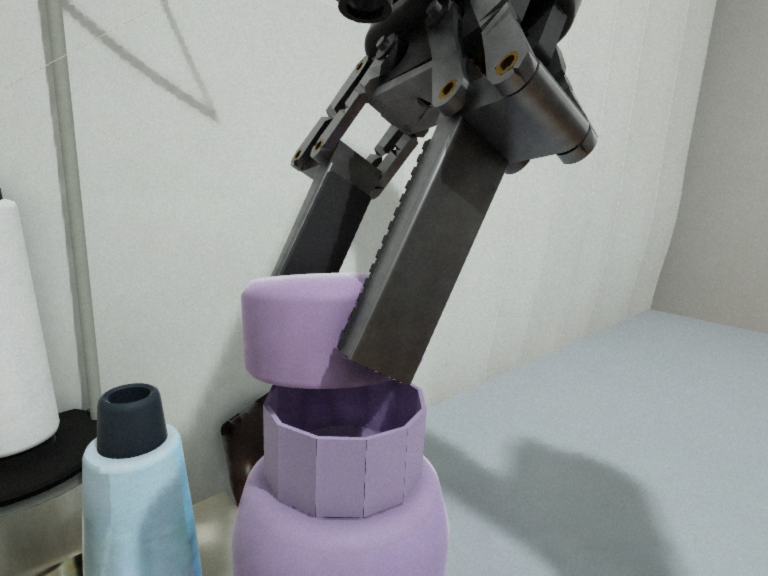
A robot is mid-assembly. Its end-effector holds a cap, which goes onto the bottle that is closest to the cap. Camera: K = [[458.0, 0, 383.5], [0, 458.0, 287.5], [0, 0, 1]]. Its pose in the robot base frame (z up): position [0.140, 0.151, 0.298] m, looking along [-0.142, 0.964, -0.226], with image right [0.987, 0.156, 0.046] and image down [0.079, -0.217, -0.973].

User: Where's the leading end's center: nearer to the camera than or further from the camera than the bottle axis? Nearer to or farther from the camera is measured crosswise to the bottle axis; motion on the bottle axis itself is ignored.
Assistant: further
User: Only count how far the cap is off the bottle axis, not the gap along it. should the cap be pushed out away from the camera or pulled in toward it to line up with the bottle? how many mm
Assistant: pulled in toward the camera, 7.1 mm
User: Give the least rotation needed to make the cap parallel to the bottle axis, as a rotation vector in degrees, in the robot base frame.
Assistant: [7, 5, 0]
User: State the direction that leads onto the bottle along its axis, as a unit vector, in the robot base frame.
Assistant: [0.00, 0.00, -1.00]
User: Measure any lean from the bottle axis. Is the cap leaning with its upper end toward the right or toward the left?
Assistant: Its upper end is leaning toward the left.
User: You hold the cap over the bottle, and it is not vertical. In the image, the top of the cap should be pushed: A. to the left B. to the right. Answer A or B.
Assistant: B
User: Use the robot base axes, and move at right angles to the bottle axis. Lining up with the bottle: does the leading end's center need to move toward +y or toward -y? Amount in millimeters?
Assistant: -y, 6.0 mm
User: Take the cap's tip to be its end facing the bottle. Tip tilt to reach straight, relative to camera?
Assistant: 7° away from the camera.
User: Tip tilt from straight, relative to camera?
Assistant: 7° toward the camera.
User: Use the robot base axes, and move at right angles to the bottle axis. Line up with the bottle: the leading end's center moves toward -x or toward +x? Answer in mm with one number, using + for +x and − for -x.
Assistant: 5.2
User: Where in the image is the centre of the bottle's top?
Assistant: (346, 396)
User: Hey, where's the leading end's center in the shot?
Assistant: (336, 361)
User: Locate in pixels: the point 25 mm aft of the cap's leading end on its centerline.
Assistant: (333, 283)
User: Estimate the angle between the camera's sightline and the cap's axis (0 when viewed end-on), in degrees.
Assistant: 75°
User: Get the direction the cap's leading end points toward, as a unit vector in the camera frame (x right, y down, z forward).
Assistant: [0.02, 0.99, 0.10]
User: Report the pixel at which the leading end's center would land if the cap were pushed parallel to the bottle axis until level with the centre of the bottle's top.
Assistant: (335, 386)
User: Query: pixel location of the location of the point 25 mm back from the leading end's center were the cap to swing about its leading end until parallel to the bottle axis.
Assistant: (337, 285)
